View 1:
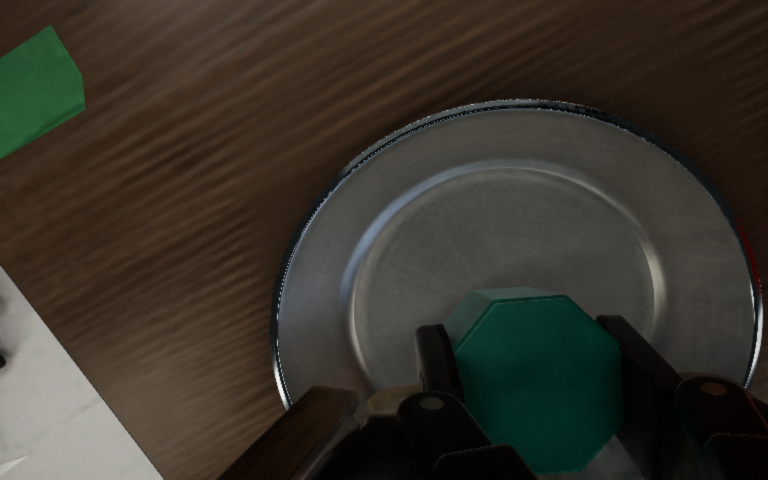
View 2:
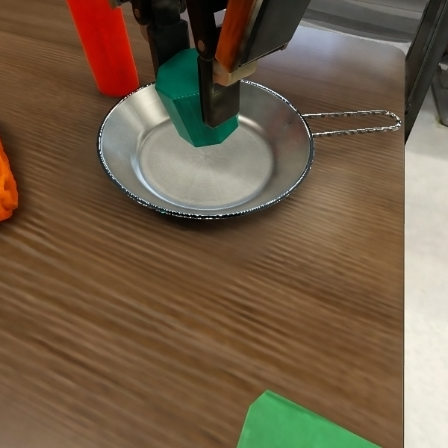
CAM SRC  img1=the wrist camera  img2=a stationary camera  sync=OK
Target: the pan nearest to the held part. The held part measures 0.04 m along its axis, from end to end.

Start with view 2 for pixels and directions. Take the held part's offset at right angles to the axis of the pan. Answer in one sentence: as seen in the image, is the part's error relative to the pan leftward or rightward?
Its error is rightward.
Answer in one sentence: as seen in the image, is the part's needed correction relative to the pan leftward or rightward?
Its needed correction is leftward.
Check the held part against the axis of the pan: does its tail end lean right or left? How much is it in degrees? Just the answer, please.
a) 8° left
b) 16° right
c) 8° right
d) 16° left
d
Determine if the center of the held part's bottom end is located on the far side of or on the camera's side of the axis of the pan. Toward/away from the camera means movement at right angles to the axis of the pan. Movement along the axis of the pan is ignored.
camera's side
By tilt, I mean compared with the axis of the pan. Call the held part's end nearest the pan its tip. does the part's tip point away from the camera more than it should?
yes
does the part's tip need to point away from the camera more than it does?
no
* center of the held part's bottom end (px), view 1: (505, 357)
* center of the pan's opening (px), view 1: (510, 344)
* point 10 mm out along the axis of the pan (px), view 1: (515, 361)
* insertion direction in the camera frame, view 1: [0.05, -0.30, 0.95]
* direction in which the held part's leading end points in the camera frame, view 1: [-0.01, 0.02, 1.00]
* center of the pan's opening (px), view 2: (206, 131)
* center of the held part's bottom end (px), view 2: (209, 122)
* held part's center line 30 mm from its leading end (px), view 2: (194, 85)
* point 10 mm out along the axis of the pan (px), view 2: (207, 118)
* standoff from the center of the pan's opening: 9 mm
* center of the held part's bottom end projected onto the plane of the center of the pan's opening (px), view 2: (208, 133)
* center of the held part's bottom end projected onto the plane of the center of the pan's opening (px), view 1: (501, 343)
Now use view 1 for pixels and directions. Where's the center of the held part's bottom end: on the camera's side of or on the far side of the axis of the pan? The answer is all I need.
camera's side
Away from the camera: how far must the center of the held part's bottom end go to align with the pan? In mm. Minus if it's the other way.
1
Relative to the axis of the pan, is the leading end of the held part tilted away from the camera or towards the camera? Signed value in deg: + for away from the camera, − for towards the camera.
17
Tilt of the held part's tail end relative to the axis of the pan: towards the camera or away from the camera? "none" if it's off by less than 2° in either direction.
towards
